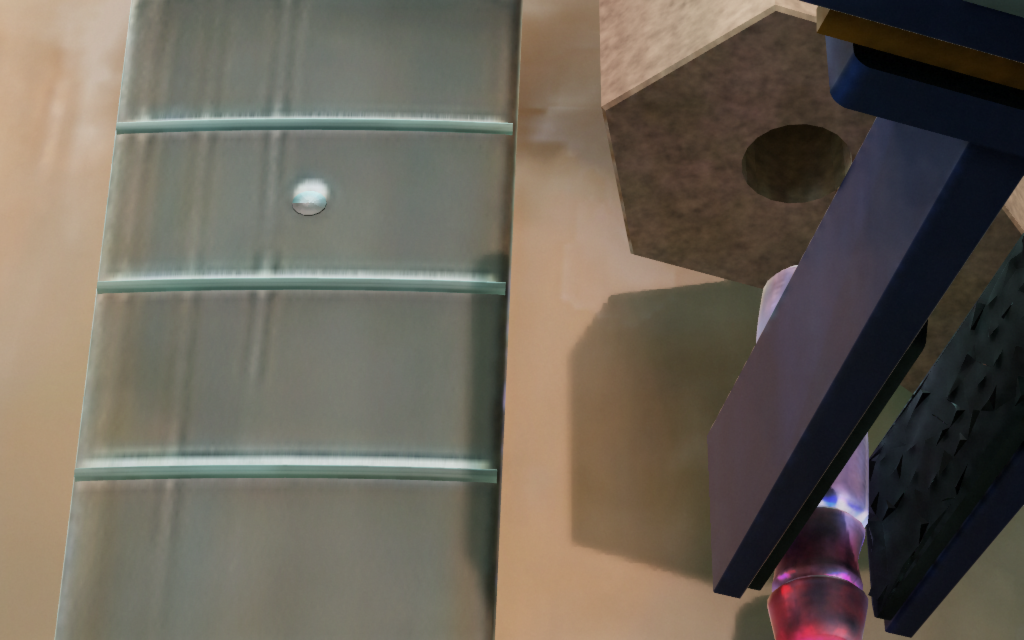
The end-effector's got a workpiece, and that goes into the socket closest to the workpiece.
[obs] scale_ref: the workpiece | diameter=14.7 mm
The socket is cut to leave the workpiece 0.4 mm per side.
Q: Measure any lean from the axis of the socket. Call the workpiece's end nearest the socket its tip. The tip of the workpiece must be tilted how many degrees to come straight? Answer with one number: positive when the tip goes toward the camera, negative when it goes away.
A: -7.7°

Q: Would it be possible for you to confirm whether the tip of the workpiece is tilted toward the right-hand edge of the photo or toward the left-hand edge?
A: It is tilted toward the right-hand edge.

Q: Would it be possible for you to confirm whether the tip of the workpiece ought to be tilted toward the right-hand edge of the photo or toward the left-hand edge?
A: It ought to be tilted toward the left-hand edge.

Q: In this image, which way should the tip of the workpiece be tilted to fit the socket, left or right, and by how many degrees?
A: Left, 2.4 degrees

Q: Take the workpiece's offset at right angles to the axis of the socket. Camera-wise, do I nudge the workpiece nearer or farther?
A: nearer

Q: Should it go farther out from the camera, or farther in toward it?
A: Farther in toward the camera, 5.0 mm.

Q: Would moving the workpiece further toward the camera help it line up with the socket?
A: Yes
